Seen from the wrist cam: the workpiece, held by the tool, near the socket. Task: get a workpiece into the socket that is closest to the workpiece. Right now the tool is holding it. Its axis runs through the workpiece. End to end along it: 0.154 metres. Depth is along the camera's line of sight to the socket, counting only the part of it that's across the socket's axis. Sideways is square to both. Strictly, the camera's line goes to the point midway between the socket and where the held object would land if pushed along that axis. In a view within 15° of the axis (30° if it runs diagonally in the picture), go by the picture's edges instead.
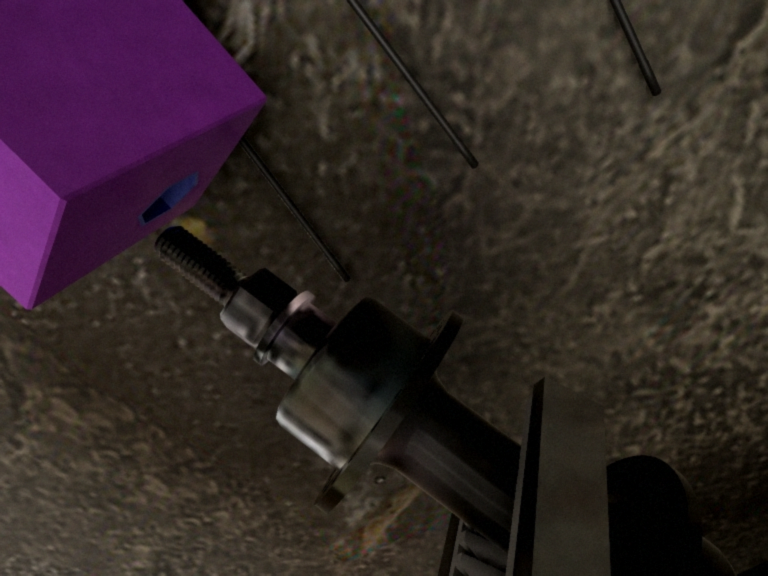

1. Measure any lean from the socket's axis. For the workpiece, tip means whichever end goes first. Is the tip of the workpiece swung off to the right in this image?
No.
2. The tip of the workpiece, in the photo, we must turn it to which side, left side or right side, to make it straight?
right
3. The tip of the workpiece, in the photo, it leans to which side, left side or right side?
left
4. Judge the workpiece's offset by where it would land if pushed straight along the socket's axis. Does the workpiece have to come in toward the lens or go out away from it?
out
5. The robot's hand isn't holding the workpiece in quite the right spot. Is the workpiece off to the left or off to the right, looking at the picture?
It's off to the left.
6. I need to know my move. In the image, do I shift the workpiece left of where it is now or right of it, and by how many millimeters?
Right of it, 5.9 mm
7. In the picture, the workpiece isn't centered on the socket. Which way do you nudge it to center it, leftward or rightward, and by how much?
Rightward, 5.9 mm
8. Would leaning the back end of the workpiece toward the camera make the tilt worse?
Yes
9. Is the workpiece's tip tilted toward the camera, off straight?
No.
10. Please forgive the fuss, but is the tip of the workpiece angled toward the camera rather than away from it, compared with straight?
No
